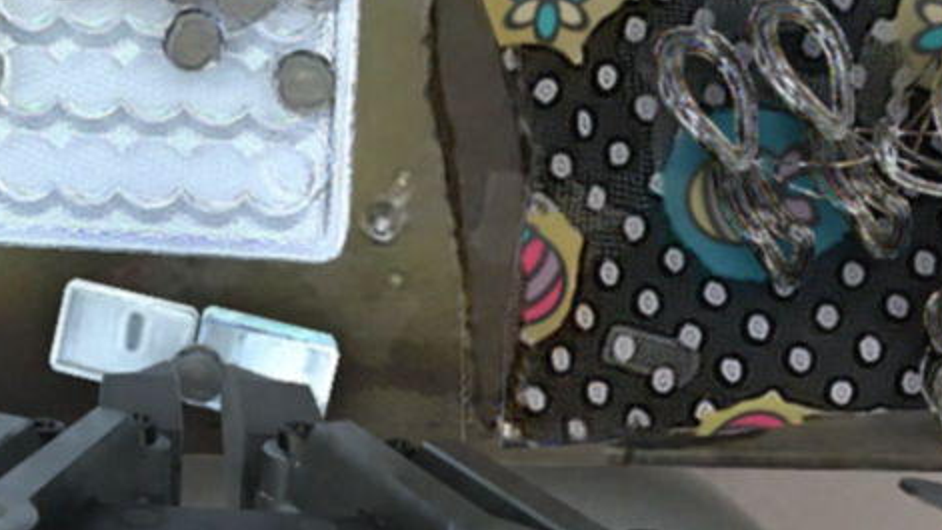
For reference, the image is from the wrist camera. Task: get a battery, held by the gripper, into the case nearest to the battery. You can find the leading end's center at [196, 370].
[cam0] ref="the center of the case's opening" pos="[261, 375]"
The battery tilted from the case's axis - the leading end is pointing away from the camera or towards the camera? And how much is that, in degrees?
0°

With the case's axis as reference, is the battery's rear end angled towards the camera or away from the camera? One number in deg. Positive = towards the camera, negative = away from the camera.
0

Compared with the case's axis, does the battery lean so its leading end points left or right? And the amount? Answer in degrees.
5° left

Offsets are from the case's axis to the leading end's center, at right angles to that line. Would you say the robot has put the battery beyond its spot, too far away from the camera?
No
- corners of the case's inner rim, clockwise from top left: [208, 322], [332, 353], [314, 428], [190, 397]
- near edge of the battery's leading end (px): [198, 341]
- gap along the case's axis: 3.5 mm
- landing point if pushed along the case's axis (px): [197, 364]
